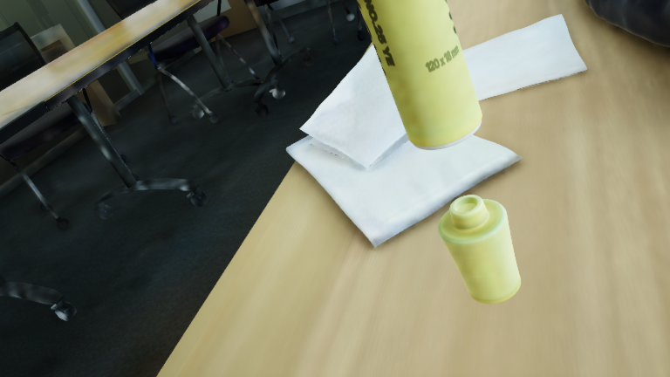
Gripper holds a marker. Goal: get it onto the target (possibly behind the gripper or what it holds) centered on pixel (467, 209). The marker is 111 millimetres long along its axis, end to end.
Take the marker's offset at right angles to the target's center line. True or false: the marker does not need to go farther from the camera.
False
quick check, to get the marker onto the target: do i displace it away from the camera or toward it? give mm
away from the camera, 0.9 mm
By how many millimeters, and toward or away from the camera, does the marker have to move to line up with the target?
0.9 mm away from the camera.
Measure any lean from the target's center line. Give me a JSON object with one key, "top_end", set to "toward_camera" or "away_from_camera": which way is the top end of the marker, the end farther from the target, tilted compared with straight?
{"top_end": "toward_camera"}
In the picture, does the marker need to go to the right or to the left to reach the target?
It needs to go to the left.
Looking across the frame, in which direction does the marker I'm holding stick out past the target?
To the right.
